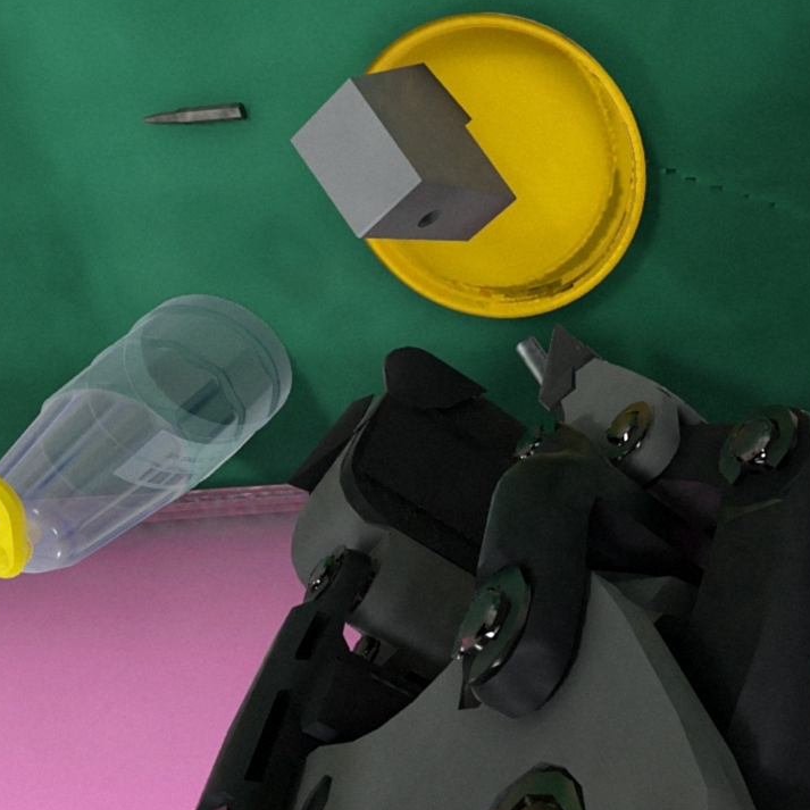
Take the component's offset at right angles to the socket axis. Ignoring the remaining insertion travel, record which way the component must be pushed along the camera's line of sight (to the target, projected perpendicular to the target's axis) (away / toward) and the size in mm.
Toward, 1 mm
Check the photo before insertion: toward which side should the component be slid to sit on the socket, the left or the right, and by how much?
The left, 1 mm
